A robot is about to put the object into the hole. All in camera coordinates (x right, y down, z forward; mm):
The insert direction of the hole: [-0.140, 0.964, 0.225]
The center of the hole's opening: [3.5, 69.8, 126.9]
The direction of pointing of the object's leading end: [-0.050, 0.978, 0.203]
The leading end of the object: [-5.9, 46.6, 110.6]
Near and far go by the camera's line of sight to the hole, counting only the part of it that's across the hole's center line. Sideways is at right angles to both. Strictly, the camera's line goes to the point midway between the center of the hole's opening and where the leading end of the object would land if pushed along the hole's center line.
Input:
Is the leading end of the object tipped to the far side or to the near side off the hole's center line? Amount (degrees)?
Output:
Near side, 1°
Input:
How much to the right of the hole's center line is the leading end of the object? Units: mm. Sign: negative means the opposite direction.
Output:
-11.8
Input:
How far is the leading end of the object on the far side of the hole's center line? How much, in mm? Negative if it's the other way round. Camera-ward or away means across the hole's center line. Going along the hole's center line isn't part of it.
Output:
-11.9
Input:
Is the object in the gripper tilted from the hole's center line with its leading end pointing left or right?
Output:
Right
